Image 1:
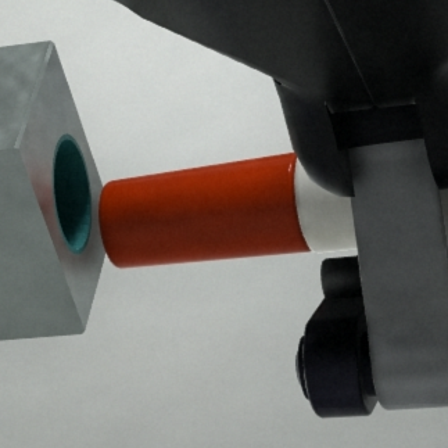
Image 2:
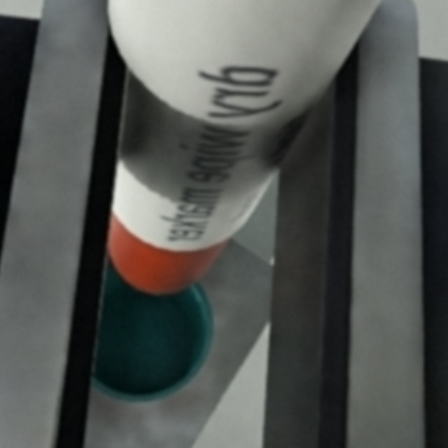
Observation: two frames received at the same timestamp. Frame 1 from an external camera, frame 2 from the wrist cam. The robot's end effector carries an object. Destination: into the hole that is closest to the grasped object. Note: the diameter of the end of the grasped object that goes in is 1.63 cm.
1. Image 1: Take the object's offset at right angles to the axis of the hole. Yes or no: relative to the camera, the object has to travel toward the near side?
Yes
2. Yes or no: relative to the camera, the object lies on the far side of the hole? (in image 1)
Yes
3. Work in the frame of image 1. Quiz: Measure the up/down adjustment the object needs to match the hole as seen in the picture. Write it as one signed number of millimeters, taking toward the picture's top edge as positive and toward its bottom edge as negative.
+6.0 mm
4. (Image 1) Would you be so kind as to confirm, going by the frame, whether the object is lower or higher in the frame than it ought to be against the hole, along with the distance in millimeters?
Lower, 6.0 mm
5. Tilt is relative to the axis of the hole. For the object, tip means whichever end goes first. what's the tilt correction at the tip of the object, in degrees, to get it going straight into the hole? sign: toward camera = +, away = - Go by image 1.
+2°
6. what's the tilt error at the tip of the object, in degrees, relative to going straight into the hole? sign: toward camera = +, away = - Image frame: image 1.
-2°
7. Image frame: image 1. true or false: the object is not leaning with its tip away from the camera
false
